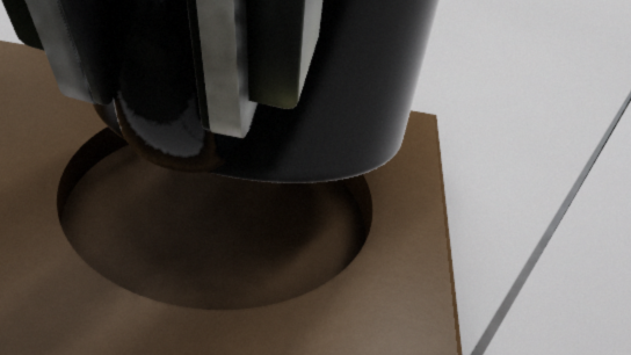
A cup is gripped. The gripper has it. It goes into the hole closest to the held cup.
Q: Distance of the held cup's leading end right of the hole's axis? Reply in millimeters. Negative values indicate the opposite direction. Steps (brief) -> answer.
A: Bottom at (252, 110), hole at (221, 187)
Gap along the axis ≈ 19.2 mm
Pushed straight in, it lands at (246, 165)
Its miss has a component of 22.5 px right
Scale that way ≈ 3.62 px/mm
Offset = 22.5 / 3.62 = 6.2 mm
=> 6.2

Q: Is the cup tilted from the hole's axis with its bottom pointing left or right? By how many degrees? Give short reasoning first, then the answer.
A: Bottom at (252, 110)
10 mm back along its center line: (257, 75)
If it were straight, that would be at (255, 78)
The difference has a component of 1.9 px right
At about 3.85 px/mm, that's 1.9 / 3.85 = 0.5 mm
Its tail end leans asin(0.5 / 10) = 3° that way, so its bottom points left
=> 3° left

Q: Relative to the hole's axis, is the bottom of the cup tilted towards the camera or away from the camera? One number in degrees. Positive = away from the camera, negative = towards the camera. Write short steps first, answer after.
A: If it were straight, the cup would be seen about 56° from end-on
It's seen about 68° from end-on
Its tail end leans 68 - 56 = 12° away from the camera, so its bottom points towards the camera
=> -12

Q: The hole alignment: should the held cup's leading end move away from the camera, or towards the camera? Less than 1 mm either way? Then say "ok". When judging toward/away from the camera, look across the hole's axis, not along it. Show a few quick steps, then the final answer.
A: Bottom at (252, 110), hole at (221, 187)
Gap along the axis ≈ 19.2 mm
Pushed straight in, it lands at (246, 165)
Its miss has a component of 23.7 px away from the camera
Scale that way ≈ 2.29 px/mm
Offset = 23.7 / 2.29 = 10.3 mm
=> towards
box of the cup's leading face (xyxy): [92, 57, 400, 185]
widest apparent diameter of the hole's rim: 316 px
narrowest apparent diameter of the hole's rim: 207 px
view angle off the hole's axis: 49°
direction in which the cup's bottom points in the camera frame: [-0.19, 0.89, 0.41]
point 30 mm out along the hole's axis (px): (228, 95)
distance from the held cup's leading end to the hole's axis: 12.0 mm
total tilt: 12°
